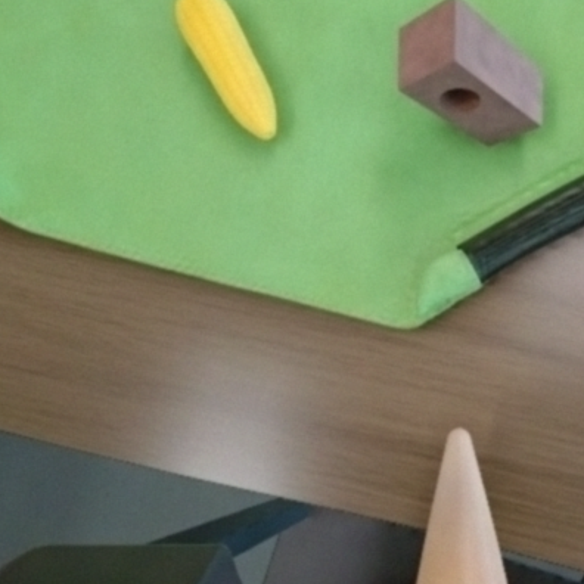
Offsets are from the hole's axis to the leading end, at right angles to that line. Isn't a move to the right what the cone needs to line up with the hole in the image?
No
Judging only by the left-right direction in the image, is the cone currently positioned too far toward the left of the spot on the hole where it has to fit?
No
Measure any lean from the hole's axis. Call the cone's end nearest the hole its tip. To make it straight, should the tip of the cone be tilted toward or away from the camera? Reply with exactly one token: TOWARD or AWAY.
TOWARD
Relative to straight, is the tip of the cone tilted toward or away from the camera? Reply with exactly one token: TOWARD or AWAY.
AWAY
